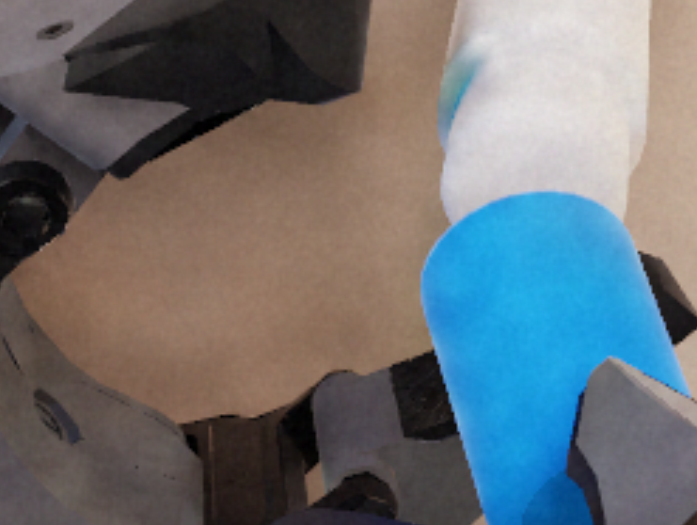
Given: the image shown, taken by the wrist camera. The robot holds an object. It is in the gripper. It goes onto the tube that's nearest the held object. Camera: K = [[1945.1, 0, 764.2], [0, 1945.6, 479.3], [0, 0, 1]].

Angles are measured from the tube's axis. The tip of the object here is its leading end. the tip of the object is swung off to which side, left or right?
left
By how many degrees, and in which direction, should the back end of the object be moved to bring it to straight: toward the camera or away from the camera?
8°, toward the camera
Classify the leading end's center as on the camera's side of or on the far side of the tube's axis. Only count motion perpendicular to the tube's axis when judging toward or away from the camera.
far side
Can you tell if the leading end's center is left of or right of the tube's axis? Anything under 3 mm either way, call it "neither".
neither
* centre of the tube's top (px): (533, 198)
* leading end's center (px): (528, 274)
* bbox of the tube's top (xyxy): [440, 116, 627, 275]
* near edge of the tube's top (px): (542, 115)
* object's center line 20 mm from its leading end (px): (570, 400)
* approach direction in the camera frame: [-0.04, -0.64, 0.77]
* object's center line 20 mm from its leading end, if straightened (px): (517, 380)
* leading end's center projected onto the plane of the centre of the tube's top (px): (535, 211)
